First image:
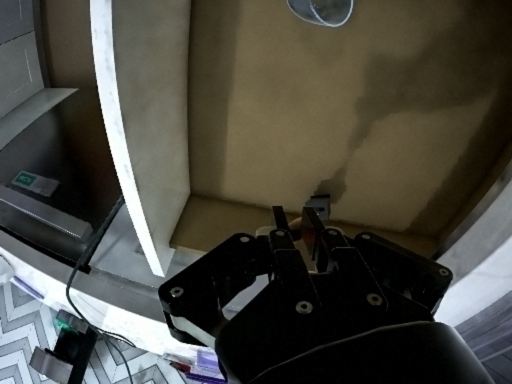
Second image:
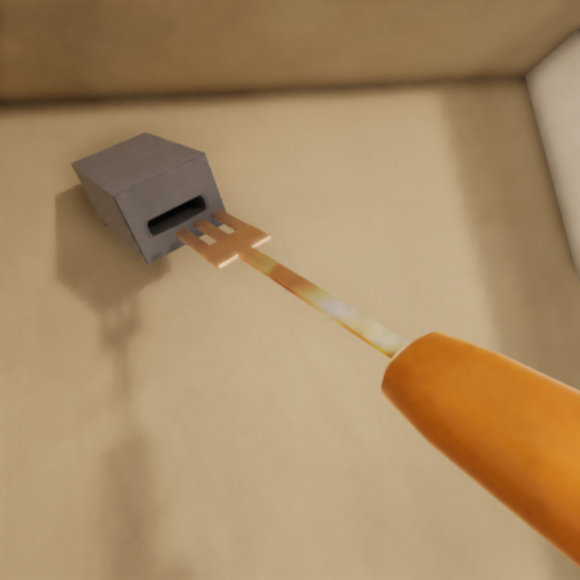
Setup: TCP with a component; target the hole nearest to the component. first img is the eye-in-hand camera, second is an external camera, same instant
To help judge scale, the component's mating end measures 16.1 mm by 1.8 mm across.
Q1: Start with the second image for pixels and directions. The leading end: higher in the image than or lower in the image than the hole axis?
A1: higher

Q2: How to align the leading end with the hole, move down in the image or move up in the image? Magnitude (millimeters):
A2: 1.3 mm down

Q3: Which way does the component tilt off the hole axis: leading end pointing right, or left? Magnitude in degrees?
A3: 1 degree left

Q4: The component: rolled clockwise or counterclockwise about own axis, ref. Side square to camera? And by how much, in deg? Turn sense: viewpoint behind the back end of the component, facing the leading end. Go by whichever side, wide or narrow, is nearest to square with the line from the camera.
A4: 34 degrees clockwise
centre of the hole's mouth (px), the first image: (317, 209)
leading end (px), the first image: (314, 211)
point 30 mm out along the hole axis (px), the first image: (314, 212)
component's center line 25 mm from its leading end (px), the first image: (312, 214)
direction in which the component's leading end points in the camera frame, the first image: [0.36, -0.06, 0.93]
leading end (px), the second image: (197, 222)
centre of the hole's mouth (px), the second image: (177, 215)
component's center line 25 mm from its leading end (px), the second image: (241, 248)
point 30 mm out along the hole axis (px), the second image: (222, 244)
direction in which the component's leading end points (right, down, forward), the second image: [-0.58, -0.36, 0.73]
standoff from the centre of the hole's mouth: 13.1 mm
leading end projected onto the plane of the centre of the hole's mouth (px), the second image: (180, 211)
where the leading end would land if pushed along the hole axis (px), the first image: (316, 210)

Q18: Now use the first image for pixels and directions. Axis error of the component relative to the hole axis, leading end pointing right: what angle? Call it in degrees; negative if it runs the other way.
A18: 1
